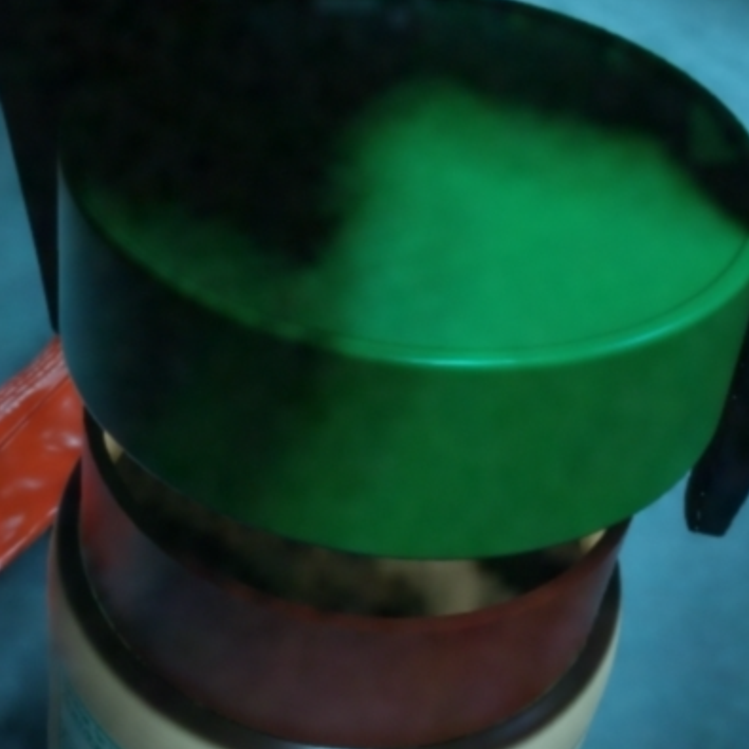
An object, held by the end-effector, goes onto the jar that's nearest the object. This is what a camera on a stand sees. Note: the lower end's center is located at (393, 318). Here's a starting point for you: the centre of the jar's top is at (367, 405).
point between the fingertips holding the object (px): (395, 415)
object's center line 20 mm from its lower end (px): (417, 145)
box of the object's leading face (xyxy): [60, 144, 725, 562]
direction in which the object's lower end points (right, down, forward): [-0.07, 0.77, 0.63]
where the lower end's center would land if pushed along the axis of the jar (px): (376, 406)
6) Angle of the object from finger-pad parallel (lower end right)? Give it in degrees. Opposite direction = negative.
-0.5
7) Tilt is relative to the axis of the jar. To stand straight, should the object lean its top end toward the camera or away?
toward
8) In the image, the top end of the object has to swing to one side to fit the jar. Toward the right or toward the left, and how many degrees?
Toward the right, 2.5°
